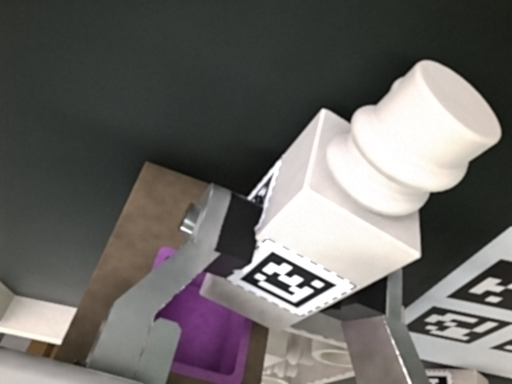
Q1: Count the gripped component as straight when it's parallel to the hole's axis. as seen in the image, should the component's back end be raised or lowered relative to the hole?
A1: it should be lowered.
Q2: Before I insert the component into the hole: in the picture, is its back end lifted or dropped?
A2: Lifted
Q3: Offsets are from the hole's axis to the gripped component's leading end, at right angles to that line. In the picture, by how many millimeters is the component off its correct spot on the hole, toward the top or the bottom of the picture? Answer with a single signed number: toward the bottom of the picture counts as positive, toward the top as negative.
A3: -12 mm
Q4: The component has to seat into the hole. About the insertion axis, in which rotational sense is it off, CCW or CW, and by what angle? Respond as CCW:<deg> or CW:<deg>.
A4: CW:7
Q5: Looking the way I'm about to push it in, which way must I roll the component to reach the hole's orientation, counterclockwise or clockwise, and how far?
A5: Counterclockwise, 7°.
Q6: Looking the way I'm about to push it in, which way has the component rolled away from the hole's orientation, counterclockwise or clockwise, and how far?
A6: Clockwise, 7°.
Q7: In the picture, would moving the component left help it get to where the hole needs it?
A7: Yes
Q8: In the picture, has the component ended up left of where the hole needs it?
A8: No
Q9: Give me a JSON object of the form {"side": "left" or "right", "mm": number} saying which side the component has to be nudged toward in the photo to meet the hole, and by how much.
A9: {"side": "left", "mm": 16}
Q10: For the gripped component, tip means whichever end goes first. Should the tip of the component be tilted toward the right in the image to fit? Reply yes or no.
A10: yes
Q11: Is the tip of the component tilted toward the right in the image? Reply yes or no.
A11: no
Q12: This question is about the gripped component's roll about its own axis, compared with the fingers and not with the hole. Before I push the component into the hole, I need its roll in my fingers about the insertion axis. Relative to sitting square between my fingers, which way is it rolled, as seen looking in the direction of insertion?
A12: Clockwise
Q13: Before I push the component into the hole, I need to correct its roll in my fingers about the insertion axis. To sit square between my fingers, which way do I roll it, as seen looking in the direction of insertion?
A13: Counterclockwise
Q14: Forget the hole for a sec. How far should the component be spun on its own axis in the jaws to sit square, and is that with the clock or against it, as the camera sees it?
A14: 7 degrees against the clock
